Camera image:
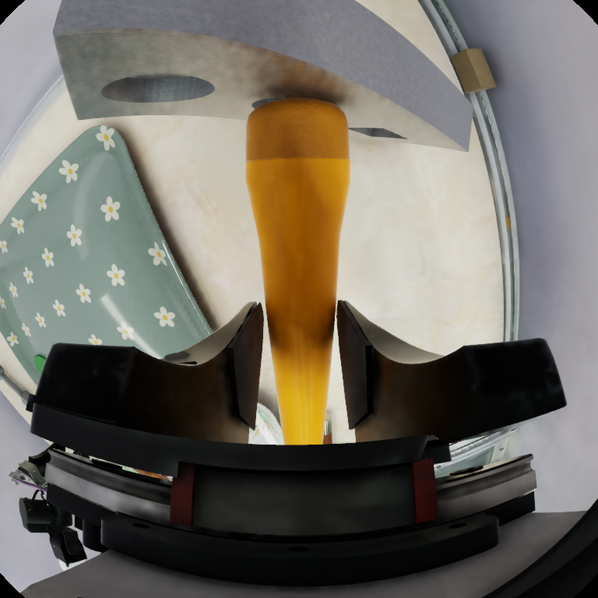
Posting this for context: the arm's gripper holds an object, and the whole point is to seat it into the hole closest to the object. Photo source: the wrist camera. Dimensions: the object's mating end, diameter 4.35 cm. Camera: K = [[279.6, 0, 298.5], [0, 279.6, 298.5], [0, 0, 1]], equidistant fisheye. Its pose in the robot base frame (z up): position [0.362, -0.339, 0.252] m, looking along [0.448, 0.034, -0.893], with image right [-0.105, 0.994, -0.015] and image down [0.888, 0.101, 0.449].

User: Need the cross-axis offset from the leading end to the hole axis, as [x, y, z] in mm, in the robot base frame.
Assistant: [0.0, -0.3, -17.8]
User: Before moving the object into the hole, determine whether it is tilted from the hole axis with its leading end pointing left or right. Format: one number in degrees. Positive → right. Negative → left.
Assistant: -6
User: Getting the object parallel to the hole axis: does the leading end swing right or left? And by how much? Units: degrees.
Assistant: right, 6 deg
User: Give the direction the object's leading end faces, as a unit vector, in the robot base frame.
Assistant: [-0.99, -0.13, 0.00]
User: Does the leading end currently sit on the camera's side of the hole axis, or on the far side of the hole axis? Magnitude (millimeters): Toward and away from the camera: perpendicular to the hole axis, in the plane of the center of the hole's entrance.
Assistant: Can't tell exactly from this view: probably between 24 mm to the camera's side and 13 mm to the camera's side. I'd look again from closer, or from another side.
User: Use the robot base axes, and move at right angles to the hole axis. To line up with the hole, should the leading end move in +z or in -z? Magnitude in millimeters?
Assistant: Can't tell exactly from this view: probably between 26 mm -z and 15 mm -z. I'd look again from closer, or from another side.
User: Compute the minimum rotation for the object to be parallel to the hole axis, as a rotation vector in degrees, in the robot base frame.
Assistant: [0, 0, -6]
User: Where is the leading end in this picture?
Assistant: (296, 102)
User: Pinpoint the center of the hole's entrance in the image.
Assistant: (296, 108)
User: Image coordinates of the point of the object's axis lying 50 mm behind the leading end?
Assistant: (298, 212)
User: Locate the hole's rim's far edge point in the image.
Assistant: (296, 116)
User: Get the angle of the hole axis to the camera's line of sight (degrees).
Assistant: 78 deg
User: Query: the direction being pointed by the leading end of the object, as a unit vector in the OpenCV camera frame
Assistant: [-0.02, -0.89, -0.45]
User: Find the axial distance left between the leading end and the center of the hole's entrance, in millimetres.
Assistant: 1 mm
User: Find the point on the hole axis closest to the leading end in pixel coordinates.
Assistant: (296, 110)
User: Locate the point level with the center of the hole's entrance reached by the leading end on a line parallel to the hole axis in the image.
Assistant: (296, 100)
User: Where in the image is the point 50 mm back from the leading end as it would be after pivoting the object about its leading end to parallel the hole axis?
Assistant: (286, 211)
